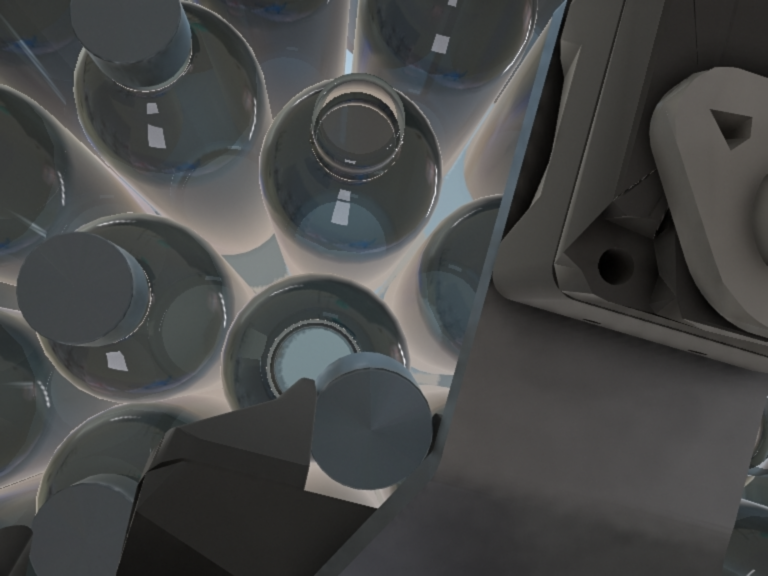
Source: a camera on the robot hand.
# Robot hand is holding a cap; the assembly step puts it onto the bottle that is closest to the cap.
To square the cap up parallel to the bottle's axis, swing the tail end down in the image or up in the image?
up
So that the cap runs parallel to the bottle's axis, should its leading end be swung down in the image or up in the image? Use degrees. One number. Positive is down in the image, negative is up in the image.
13
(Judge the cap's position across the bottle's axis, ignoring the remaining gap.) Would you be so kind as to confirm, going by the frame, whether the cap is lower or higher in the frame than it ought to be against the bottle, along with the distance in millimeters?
Lower, 9.9 mm
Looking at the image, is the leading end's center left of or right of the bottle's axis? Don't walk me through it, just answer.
right
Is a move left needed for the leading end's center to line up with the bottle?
yes
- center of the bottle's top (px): (314, 367)
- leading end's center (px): (365, 408)
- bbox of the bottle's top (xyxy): [266, 319, 362, 415]
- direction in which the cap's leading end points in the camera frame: [-0.10, -0.13, 0.99]
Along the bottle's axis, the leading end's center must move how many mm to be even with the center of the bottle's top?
Hard to tell when looking along the axis: roughly 0 to 16 mm. A look from the side would help.
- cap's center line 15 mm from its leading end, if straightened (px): (368, 412)
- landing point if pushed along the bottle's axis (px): (362, 406)
